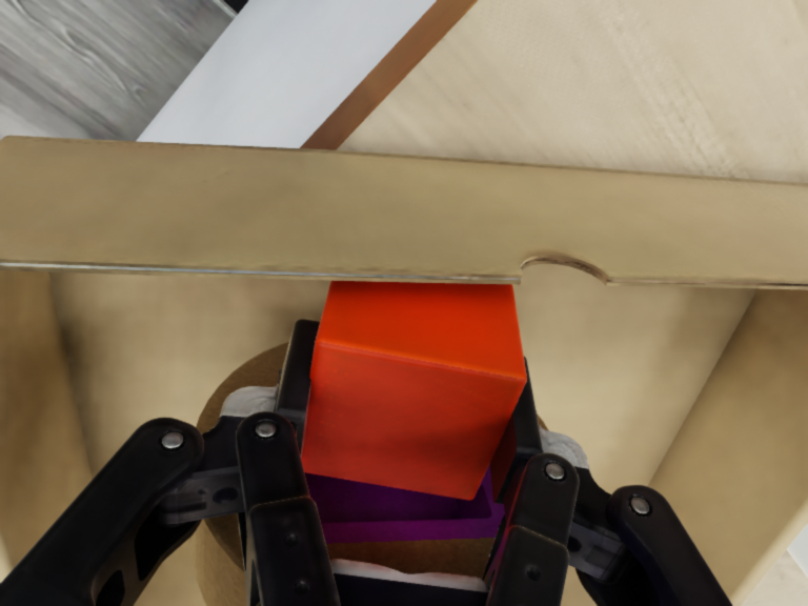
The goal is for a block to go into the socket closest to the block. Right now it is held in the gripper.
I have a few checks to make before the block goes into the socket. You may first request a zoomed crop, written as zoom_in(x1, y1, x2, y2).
zoom_in(180, 246, 540, 606)
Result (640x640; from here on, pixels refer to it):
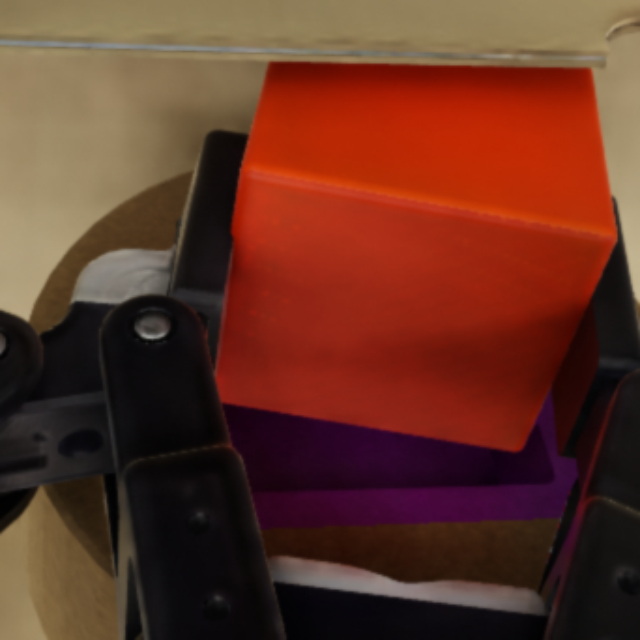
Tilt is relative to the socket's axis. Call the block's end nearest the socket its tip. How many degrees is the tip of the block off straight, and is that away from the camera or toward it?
3°, away from the camera
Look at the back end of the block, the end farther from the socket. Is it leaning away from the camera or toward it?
Toward it
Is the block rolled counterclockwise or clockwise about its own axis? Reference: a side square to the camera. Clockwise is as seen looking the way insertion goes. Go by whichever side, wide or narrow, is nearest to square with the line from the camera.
counterclockwise
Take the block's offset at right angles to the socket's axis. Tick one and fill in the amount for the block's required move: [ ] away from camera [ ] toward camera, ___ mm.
Toward camera, 5.4 mm
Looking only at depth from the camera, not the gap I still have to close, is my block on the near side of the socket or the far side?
It's on the far side.
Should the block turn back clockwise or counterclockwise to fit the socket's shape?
counterclockwise
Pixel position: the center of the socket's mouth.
[368, 352]
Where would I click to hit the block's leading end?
[376, 308]
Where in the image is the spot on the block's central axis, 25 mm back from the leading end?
[404, 206]
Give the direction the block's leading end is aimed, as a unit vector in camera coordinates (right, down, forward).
[-0.19, 0.78, 0.60]
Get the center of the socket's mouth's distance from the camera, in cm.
20.1 cm
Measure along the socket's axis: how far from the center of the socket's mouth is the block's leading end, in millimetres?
5.5 mm
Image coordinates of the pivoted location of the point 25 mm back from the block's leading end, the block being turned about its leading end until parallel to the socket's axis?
[401, 200]
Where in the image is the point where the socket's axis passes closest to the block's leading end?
[373, 330]
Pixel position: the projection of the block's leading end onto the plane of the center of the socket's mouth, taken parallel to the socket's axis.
[371, 329]
